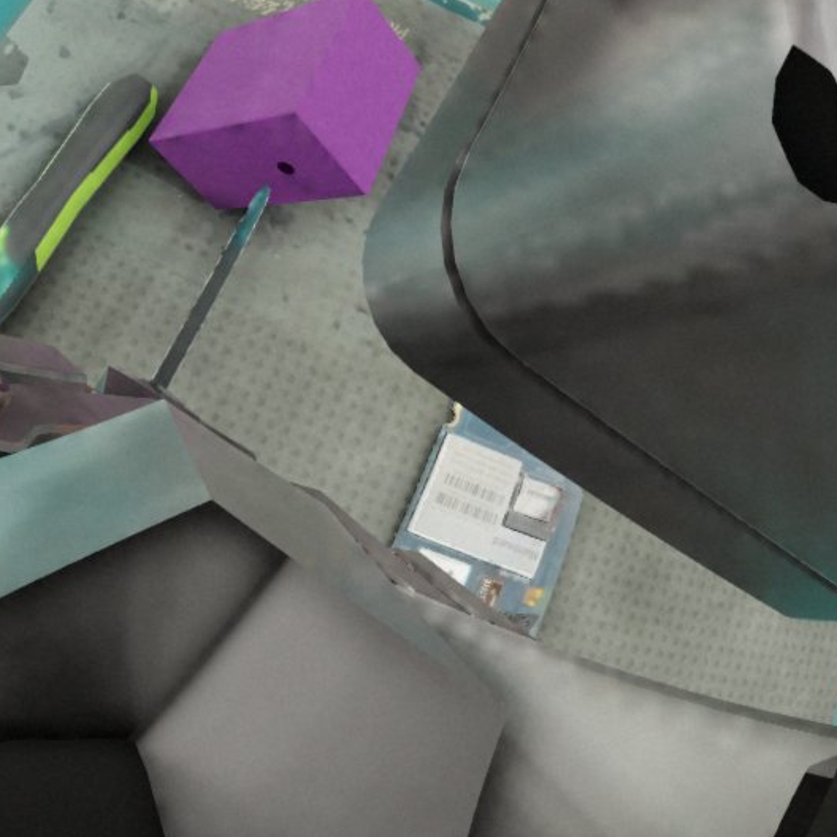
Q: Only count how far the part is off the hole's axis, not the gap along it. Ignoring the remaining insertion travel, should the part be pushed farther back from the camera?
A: No.
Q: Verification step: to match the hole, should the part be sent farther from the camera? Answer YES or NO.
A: NO
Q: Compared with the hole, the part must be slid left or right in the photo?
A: Right
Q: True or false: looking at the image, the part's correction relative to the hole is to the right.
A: True
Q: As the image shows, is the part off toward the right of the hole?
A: No
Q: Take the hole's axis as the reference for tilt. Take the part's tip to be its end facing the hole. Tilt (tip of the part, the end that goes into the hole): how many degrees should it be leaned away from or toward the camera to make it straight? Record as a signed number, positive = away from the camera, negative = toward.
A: -10°
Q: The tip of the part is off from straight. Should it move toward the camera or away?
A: toward
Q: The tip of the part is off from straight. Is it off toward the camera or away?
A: away
